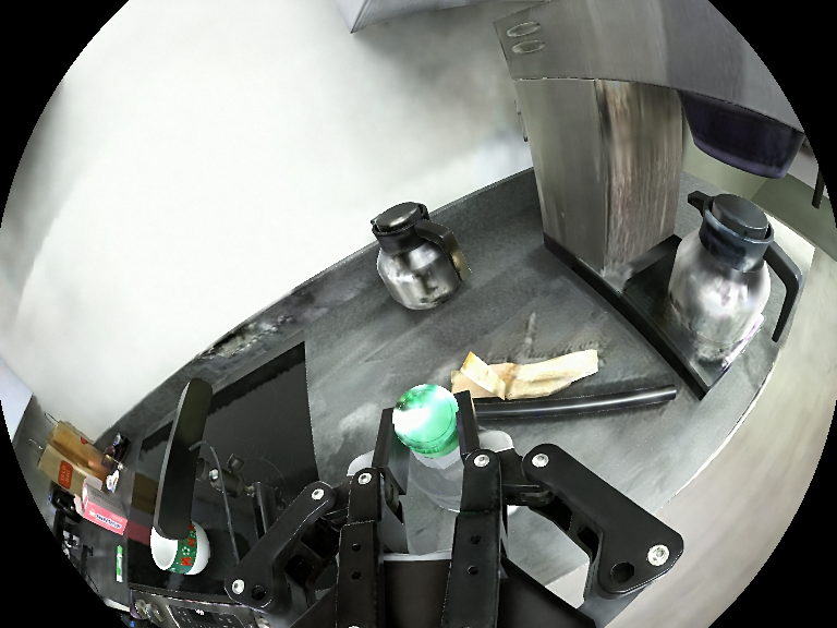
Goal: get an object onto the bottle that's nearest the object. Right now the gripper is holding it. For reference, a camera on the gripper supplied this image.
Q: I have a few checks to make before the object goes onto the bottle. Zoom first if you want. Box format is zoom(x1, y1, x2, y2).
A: zoom(400, 370, 510, 480)
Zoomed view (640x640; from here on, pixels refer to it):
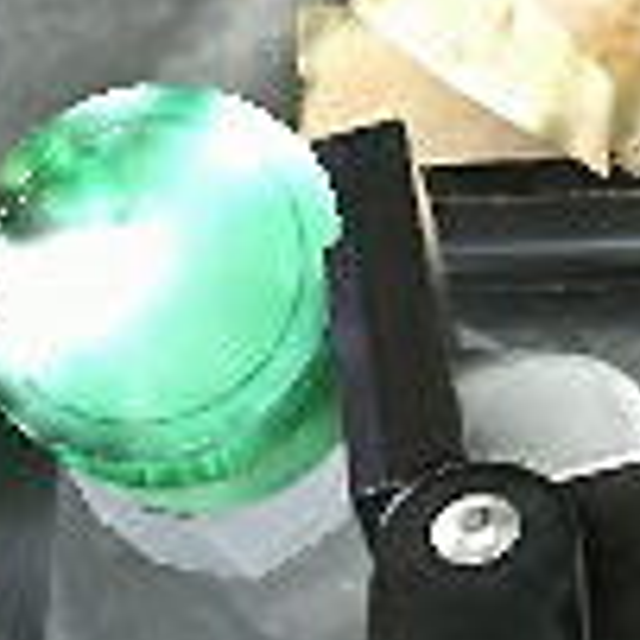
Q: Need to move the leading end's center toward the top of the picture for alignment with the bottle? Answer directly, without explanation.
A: no
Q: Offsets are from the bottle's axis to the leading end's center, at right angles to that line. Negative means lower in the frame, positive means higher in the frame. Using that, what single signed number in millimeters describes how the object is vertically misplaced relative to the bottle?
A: +3 mm
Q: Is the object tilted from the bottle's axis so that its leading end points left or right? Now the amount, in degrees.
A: left, 4°
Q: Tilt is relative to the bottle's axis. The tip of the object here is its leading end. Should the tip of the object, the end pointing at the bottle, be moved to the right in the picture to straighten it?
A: Yes
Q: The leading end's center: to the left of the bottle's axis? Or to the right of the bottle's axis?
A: right
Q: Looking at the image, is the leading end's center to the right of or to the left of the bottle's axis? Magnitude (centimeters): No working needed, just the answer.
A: right, 0.4 cm
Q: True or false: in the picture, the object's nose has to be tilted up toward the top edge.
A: False
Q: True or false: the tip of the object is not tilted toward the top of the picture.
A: False
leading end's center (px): (203, 335)
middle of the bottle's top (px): (183, 402)
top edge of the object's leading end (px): (192, 167)
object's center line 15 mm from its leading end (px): (156, 285)
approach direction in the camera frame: [0.35, 0.66, 0.66]
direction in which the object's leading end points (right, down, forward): [0.28, 0.58, 0.76]
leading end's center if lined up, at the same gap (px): (153, 371)
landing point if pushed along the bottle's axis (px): (231, 367)
